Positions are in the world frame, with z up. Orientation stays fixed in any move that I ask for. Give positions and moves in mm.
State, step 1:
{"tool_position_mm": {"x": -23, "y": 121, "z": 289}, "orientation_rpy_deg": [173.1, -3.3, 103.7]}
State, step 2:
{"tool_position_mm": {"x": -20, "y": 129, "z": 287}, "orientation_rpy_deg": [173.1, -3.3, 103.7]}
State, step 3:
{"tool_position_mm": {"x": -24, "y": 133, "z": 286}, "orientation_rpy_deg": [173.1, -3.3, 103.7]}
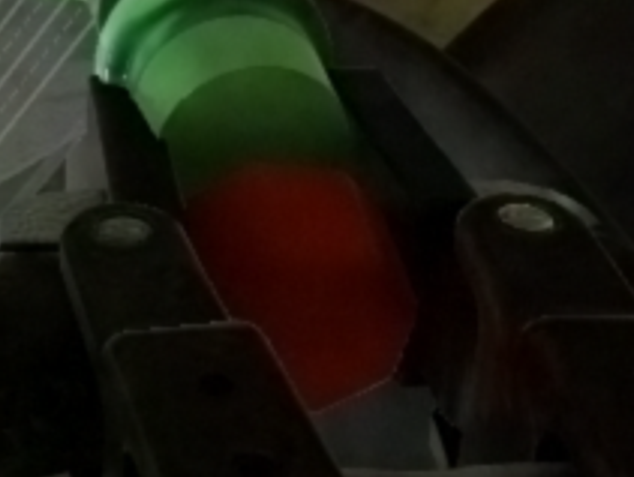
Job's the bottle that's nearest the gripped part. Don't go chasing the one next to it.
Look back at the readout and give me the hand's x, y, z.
{"x": -24, "y": 133, "z": 286}
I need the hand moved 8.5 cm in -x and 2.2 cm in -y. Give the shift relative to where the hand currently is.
{"x": -85, "y": -22, "z": 0}
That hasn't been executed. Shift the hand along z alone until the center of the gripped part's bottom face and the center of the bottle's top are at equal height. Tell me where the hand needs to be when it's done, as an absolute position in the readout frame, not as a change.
{"x": -24, "y": 133, "z": 278}
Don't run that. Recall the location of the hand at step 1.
{"x": -23, "y": 121, "z": 289}
